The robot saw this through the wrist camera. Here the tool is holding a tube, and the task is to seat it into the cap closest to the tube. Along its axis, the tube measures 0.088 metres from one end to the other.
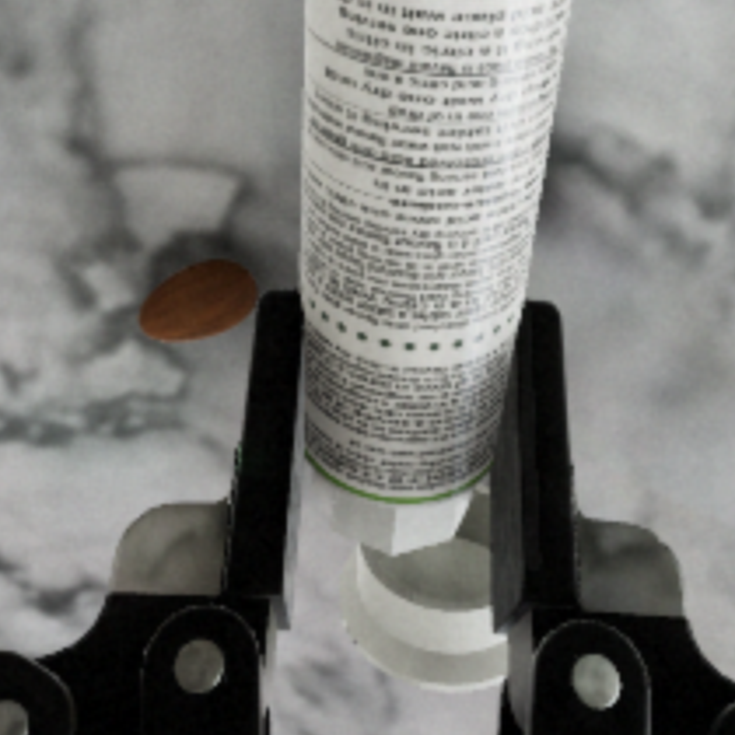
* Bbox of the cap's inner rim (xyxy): [371, 484, 526, 602]
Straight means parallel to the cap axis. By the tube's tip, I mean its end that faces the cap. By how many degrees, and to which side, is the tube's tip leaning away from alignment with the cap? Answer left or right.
2 degrees, left
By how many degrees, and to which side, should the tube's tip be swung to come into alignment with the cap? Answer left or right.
2 degrees, right
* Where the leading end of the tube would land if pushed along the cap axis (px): (390, 568)
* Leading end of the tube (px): (393, 488)
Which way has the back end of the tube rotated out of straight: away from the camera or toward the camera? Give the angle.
Toward the camera, 6°
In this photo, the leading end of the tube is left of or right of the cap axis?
Left
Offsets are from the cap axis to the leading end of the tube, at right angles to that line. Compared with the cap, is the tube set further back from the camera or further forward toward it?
Further forward
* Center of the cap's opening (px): (448, 538)
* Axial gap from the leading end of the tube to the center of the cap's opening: 16 mm
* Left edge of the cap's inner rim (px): (370, 532)
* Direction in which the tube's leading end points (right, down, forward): [-0.06, 0.87, 0.49]
